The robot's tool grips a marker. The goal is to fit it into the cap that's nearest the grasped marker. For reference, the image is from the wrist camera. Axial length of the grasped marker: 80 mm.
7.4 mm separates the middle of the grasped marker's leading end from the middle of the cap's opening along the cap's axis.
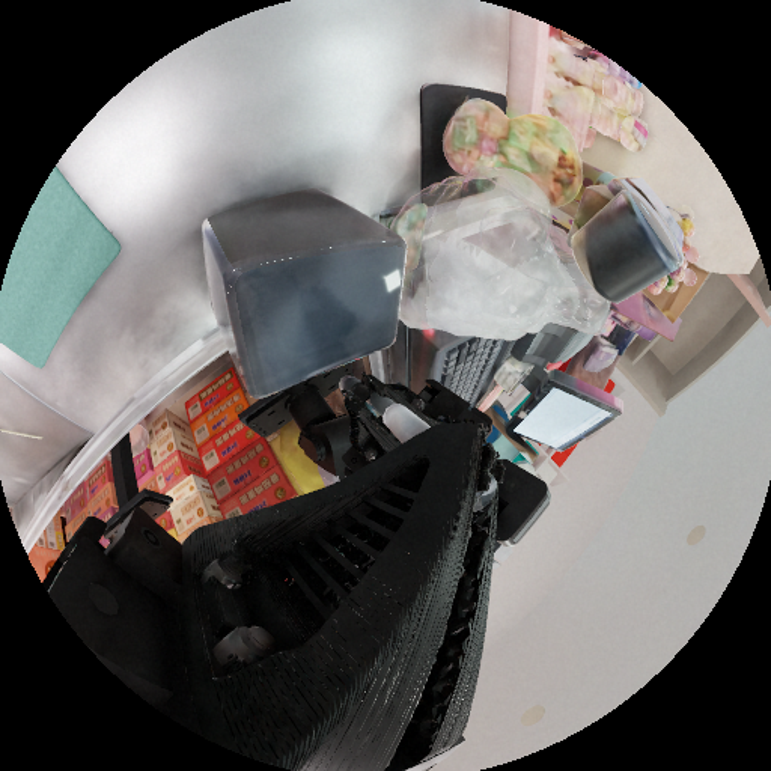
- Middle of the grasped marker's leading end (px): (377, 399)
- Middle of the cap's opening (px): (360, 393)
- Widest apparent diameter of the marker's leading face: 17 px
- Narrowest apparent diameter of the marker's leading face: 15 px
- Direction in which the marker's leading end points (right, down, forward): [-0.31, -0.23, 0.92]
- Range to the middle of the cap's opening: 13.4 cm
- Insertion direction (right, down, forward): [-0.37, -0.18, 0.91]
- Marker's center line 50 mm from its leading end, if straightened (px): (432, 434)
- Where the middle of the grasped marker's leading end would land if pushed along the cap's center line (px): (372, 395)
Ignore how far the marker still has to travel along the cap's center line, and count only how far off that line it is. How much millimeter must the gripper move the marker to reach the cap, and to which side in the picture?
6.0 mm to the left
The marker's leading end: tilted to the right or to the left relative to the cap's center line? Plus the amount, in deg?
Right, 3°
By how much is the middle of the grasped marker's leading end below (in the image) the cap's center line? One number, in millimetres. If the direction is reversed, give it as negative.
1.6
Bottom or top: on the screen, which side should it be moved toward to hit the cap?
top
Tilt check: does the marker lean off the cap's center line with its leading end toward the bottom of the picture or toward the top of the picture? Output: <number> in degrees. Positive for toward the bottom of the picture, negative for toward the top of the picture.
-3
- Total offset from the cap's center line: 6.2 mm
